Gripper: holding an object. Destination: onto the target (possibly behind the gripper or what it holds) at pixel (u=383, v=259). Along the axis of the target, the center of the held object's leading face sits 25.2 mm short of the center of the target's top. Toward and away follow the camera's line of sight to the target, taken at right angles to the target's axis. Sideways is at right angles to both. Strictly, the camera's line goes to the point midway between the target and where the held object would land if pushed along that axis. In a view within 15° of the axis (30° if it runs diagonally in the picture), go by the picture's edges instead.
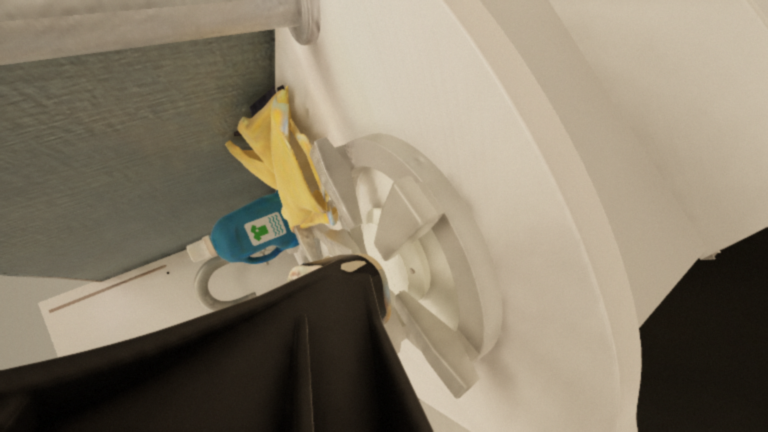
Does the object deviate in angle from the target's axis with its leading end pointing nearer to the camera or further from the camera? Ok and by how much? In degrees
Further, 28°

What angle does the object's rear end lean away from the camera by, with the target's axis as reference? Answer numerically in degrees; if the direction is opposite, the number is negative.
-28

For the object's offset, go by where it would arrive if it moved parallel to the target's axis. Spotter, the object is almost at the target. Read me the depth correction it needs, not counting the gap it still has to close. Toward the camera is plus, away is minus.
-29.1 mm

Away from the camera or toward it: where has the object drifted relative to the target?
Toward it

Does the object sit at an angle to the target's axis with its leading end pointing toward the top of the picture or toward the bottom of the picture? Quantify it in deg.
Down, 1°

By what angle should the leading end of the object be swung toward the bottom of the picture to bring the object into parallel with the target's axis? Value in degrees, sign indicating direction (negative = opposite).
-1

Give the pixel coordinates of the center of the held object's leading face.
(363, 288)

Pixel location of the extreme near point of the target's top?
(397, 251)

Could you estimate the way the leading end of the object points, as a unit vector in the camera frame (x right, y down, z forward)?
[0.60, -0.16, 0.78]

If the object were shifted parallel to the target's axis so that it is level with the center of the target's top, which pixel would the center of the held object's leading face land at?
(411, 261)
